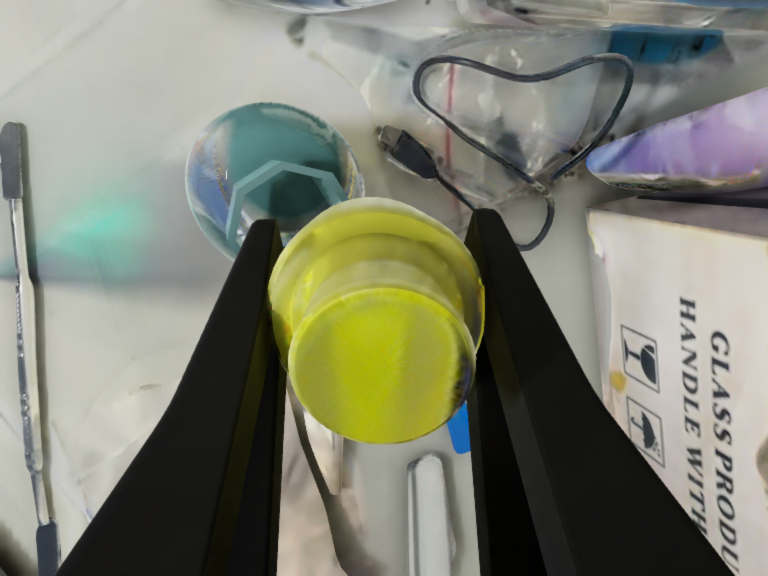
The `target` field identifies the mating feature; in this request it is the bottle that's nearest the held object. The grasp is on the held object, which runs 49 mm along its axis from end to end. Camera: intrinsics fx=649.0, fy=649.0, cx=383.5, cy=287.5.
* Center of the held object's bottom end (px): [373, 286]
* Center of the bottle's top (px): [294, 228]
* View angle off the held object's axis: 9 degrees
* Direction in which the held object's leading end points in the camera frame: [-0.03, -0.16, 0.99]
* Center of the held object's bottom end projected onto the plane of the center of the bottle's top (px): [355, 271]
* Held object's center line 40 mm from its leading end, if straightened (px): [460, 360]

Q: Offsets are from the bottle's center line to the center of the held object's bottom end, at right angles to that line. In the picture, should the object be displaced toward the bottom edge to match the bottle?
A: No

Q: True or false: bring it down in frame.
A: False

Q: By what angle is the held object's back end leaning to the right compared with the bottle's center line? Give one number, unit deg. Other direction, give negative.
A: -12

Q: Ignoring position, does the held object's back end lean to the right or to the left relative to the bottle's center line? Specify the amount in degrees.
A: Left, 12 degrees

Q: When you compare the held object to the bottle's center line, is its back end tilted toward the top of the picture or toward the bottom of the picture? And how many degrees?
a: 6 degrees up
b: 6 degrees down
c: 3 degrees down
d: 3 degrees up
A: d
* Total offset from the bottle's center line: 14 mm
